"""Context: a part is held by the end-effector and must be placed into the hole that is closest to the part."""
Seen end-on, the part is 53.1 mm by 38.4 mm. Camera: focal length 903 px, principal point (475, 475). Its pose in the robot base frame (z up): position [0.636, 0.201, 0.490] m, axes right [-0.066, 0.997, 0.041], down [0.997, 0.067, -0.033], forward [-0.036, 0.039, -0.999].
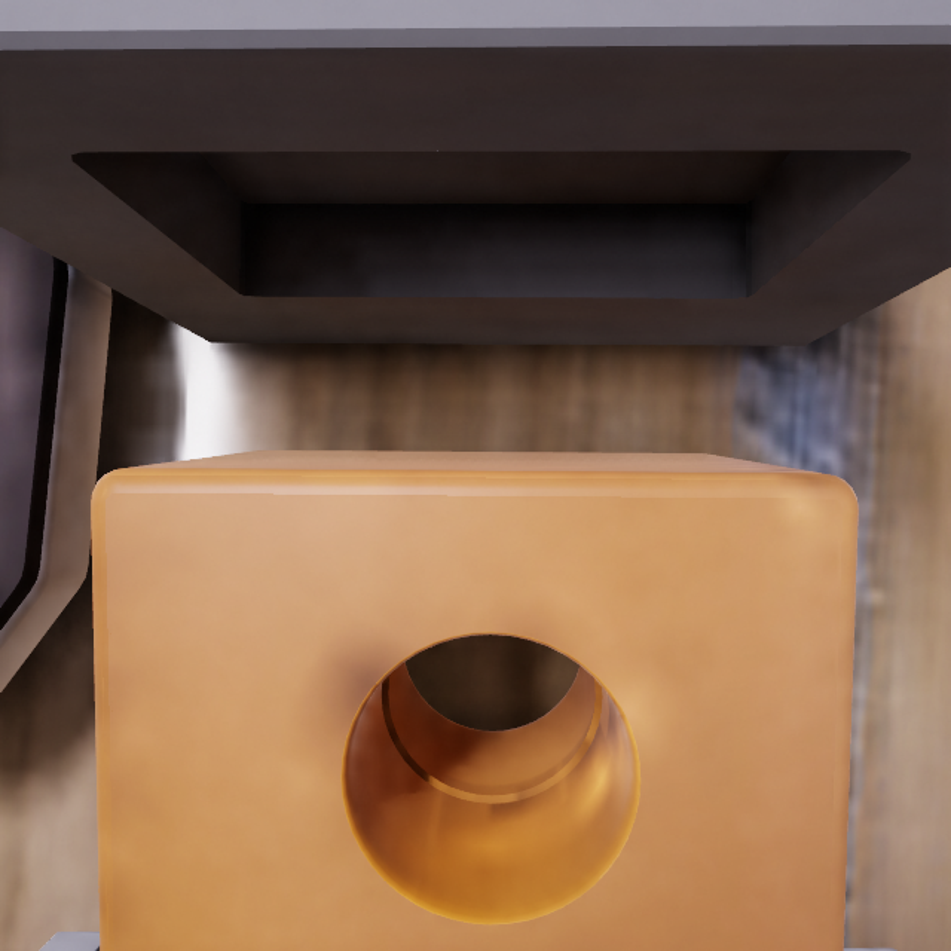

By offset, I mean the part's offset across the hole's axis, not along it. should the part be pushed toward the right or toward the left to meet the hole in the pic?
toward the right
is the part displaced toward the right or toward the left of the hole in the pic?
toward the left
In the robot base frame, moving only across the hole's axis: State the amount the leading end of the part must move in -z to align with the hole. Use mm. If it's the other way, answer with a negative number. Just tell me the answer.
-2.3
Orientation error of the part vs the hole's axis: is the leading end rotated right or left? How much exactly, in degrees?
0°
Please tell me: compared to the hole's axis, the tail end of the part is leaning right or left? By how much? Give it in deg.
0°
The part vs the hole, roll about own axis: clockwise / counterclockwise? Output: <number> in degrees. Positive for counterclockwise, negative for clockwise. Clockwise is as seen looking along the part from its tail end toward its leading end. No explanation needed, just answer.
-1
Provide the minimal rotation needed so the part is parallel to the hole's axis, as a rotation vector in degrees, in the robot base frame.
[0, -6, -1]
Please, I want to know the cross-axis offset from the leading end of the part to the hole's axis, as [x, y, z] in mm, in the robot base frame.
[0.0, 0.8, 2.3]
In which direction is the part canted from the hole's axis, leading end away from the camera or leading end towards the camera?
towards
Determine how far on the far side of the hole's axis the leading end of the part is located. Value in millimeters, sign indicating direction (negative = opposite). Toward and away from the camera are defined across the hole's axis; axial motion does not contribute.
2.2
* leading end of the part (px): (476, 459)
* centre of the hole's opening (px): (489, 243)
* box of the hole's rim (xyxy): [61, 150, 920, 298]
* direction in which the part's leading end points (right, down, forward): [0.01, -1.00, -0.06]
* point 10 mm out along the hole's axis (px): (488, 357)
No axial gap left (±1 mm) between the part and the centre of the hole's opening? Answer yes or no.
no
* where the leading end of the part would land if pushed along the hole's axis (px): (479, 250)
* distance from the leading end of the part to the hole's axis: 2.4 mm
